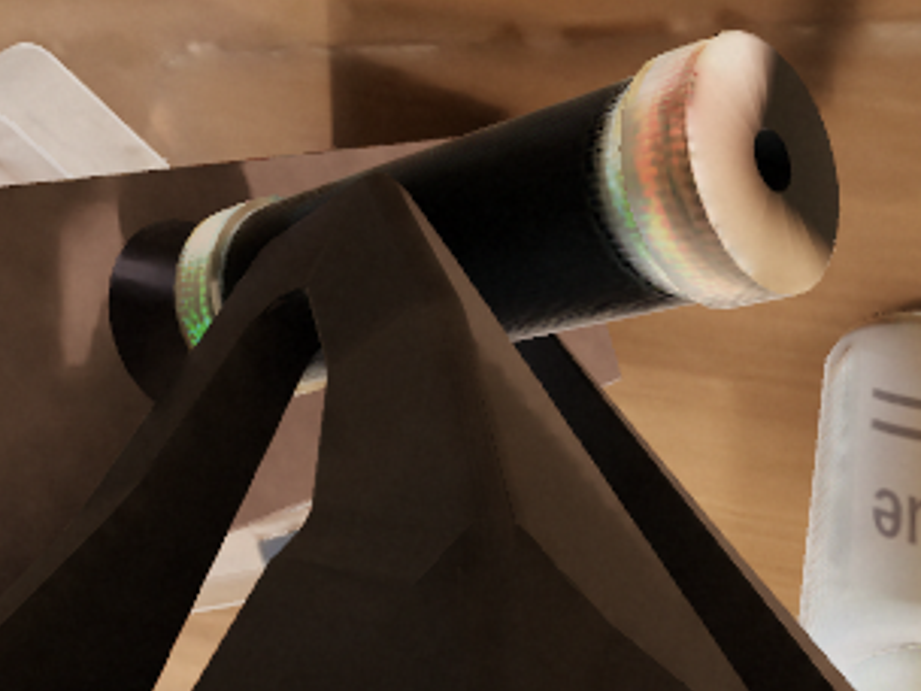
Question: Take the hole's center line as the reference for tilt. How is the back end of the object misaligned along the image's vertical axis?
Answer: Tilted down
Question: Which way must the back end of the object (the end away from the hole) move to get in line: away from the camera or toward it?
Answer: Away from the camera
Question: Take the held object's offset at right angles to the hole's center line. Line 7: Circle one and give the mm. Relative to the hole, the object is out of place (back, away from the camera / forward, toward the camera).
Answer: Back, away from the camera, 3 mm
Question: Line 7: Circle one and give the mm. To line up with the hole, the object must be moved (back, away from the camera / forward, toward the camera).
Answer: Forward, toward the camera, 3 mm
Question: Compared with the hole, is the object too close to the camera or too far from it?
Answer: Too far
